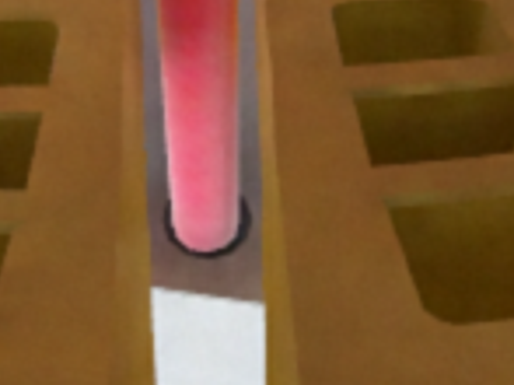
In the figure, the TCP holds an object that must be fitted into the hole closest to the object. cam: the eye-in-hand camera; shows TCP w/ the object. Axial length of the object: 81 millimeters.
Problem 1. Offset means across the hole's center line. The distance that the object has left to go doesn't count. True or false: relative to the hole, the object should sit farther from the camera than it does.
True
